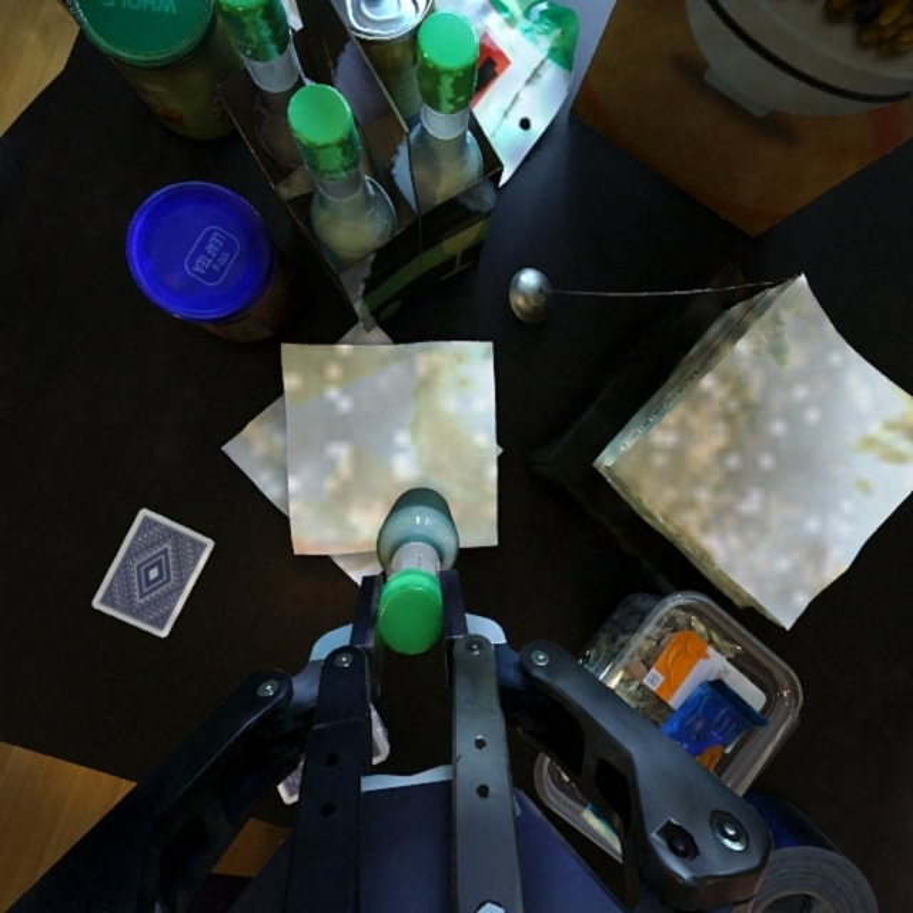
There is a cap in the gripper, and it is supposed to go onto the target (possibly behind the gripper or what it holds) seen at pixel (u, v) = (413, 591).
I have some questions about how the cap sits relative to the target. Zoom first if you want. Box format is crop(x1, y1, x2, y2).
crop(340, 510, 490, 660)
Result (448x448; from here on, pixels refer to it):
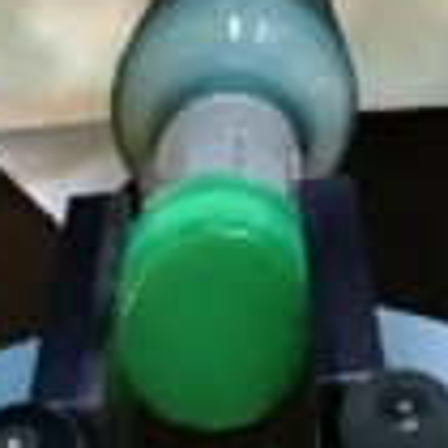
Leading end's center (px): [219, 263]
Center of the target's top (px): [220, 240]
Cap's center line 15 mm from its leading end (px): [215, 313]
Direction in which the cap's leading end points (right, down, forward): [-0.08, -0.03, 1.00]
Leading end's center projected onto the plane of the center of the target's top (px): [220, 257]
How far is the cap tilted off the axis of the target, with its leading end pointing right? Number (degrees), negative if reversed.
0
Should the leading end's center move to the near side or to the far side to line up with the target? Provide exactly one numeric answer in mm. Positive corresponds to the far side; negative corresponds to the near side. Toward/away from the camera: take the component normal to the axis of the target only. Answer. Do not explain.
-2.4
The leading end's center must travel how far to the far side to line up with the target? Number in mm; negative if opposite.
-2.4
